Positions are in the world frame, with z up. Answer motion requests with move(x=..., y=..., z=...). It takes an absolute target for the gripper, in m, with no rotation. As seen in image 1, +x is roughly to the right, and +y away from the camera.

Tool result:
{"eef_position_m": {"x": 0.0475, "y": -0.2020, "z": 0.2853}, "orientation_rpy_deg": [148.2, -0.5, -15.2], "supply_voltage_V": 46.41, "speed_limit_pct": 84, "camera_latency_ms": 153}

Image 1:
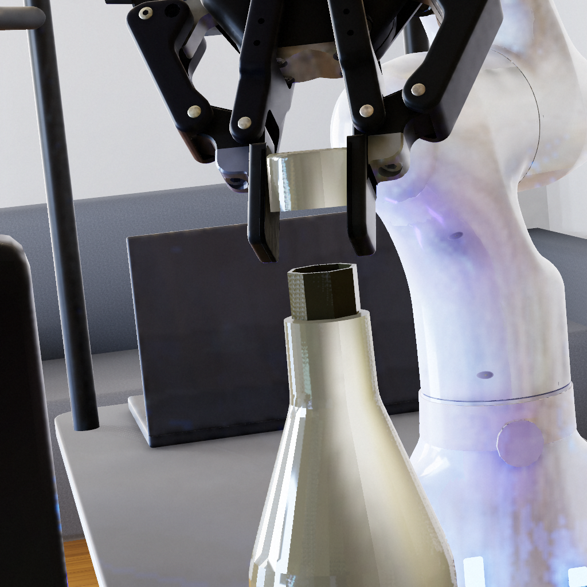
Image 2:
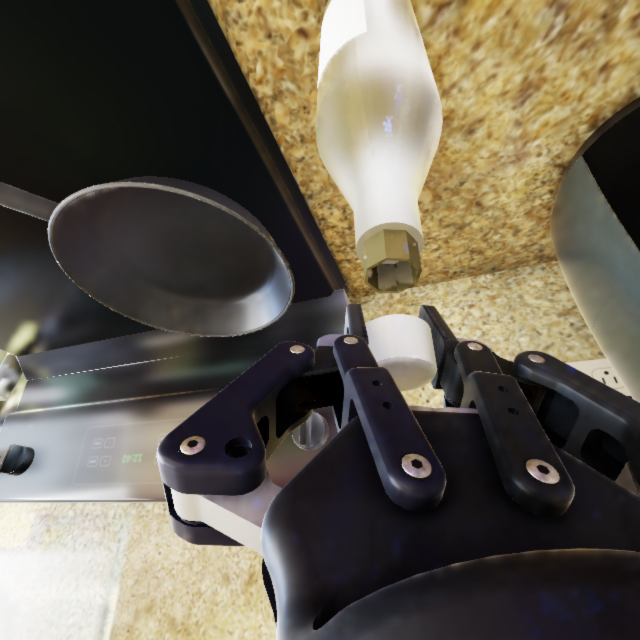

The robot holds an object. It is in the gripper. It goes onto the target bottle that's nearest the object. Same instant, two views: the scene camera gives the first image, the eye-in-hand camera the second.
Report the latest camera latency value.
153 ms
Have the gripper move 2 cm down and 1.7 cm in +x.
move(x=0.0645, y=-0.2020, z=0.2653)
